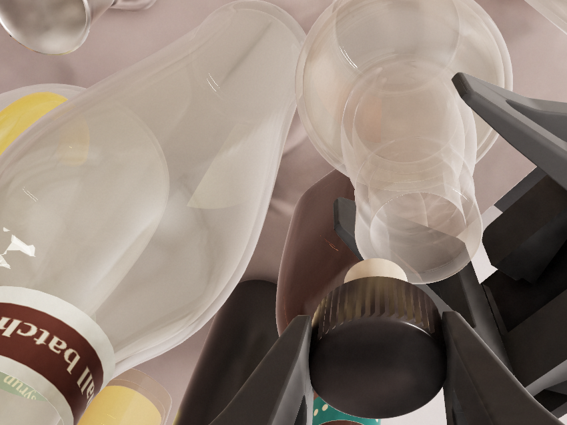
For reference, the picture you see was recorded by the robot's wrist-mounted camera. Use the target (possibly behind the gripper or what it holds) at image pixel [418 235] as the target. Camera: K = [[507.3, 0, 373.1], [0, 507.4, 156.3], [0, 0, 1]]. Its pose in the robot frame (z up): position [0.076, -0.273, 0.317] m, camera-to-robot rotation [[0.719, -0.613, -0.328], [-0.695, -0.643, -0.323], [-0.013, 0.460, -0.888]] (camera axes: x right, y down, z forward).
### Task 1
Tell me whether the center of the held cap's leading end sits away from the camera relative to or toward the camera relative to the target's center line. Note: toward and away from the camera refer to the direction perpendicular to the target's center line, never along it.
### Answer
Away
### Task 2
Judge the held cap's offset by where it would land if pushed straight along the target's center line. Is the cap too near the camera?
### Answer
No
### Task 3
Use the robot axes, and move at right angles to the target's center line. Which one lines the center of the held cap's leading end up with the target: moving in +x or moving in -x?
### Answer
+x
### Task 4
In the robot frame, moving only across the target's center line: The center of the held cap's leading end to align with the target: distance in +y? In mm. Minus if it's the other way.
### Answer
2.4
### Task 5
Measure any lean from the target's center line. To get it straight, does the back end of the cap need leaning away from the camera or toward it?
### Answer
Away from the camera
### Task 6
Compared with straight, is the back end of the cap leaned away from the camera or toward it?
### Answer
Toward the camera
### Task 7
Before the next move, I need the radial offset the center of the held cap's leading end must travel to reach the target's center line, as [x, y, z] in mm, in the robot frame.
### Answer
[16.3, 2.4, 0.0]
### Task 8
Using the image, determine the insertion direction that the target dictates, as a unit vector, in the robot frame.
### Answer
[0.00, 0.00, -1.00]
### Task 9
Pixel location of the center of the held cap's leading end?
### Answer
(375, 281)
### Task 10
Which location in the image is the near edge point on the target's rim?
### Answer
(418, 193)
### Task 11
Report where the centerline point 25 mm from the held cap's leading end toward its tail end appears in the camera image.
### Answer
(377, 363)
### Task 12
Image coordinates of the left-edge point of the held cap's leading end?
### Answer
(344, 283)
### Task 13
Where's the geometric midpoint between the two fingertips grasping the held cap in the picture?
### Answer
(377, 335)
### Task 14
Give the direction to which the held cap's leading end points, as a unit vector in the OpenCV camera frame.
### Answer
[-0.01, -0.43, 0.90]
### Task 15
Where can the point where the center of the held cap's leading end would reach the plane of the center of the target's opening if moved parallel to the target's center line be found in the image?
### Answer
(375, 278)
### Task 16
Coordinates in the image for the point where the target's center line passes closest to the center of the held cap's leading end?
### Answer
(419, 238)
